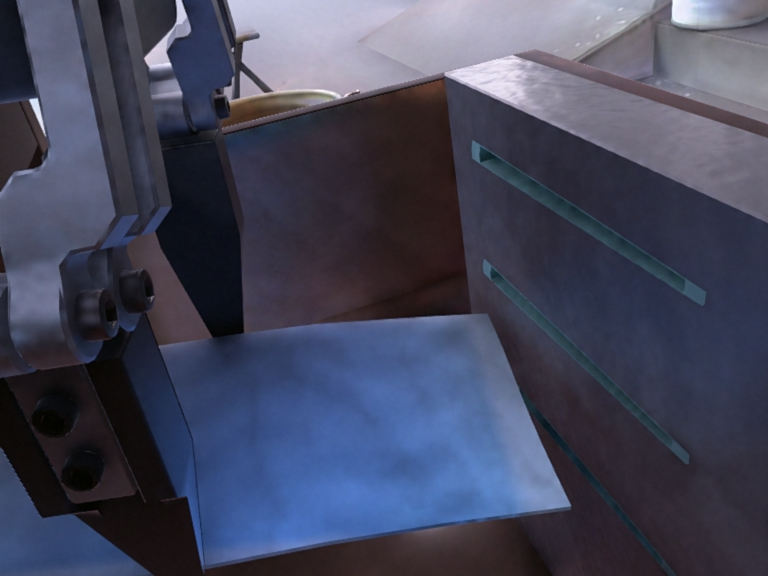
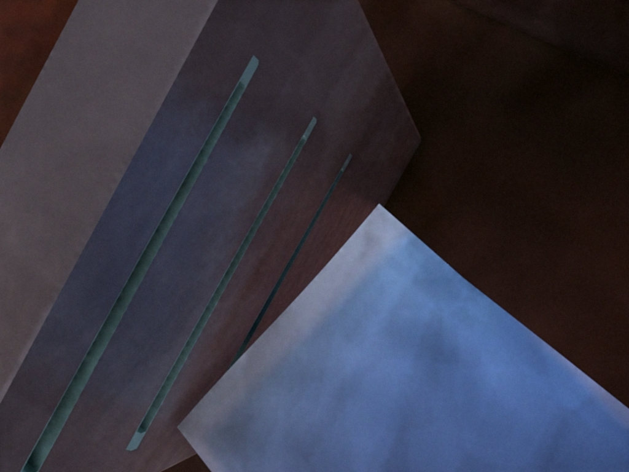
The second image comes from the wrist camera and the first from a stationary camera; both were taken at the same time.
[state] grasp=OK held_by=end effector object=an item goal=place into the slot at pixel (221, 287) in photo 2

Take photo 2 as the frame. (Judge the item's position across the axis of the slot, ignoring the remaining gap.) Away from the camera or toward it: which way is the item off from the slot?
away

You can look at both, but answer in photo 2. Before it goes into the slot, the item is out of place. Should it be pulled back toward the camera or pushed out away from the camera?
Pulled back

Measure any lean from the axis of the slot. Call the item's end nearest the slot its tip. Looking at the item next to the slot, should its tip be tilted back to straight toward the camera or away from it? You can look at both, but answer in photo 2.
Its tip should be tilted back toward the camera.

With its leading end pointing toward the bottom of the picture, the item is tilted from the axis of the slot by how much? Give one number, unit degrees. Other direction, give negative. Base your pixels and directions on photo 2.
-15
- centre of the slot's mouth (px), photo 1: (562, 341)
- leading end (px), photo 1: (523, 392)
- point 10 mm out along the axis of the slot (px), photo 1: (523, 355)
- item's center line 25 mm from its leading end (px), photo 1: (419, 404)
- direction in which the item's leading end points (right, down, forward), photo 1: [0.99, -0.11, 0.03]
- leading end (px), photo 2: (273, 316)
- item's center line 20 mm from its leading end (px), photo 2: (331, 382)
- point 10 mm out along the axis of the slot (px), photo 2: (259, 311)
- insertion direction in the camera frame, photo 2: [-0.83, -0.48, 0.29]
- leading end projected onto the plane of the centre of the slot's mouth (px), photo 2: (240, 295)
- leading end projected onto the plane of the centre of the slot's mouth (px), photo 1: (559, 379)

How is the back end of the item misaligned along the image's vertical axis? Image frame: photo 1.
Tilted up

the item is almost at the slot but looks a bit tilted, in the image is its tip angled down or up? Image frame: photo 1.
its tip is angled down.
